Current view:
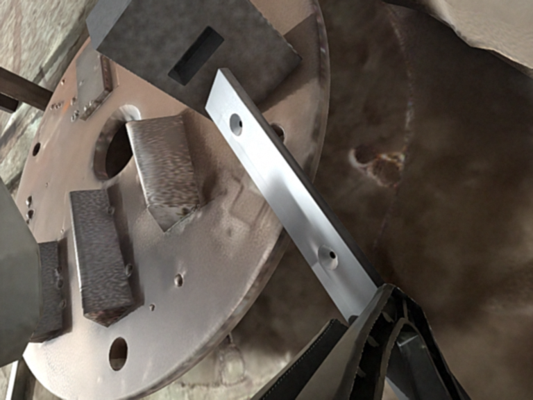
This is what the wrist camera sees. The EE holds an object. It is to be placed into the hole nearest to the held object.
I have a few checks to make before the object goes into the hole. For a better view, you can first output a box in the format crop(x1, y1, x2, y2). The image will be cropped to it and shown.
crop(110, 0, 430, 320)
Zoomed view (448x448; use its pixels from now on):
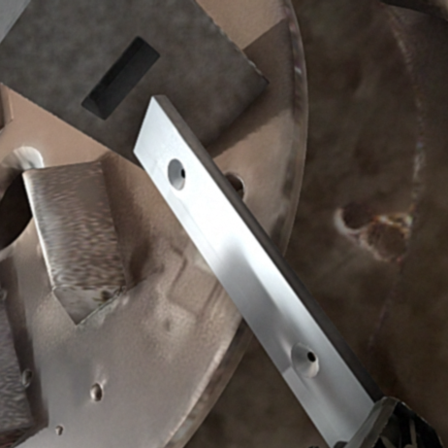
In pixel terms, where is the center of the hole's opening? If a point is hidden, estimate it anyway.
(120, 80)
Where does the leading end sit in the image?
(148, 123)
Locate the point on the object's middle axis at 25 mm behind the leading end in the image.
(189, 183)
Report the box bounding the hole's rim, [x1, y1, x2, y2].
[79, 34, 161, 121]
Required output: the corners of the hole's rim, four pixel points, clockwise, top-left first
(137, 34), (161, 55), (104, 121), (79, 104)
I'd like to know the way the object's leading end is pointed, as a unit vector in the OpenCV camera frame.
[-0.52, -0.78, 0.34]
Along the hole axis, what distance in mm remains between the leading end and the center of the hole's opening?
12.4 mm
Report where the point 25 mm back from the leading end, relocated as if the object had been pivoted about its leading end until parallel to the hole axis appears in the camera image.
(177, 174)
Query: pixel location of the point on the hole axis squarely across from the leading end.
(132, 102)
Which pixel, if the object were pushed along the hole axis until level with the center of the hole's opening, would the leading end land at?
(135, 101)
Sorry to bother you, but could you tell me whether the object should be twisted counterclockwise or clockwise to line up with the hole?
Clockwise
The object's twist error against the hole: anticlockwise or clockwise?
The twist error is anticlockwise.
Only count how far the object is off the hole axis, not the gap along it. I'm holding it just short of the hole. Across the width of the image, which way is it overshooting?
To the right.
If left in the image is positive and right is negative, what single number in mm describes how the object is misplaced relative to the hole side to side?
-0.8 mm
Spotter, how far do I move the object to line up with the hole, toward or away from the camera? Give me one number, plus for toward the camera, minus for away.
+9.1 mm
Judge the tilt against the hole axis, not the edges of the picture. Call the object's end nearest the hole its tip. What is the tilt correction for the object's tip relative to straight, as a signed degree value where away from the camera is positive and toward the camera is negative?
+14.4°
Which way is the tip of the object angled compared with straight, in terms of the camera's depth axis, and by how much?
Toward the camera, 14.4°
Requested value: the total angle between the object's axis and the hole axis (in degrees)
15.1°
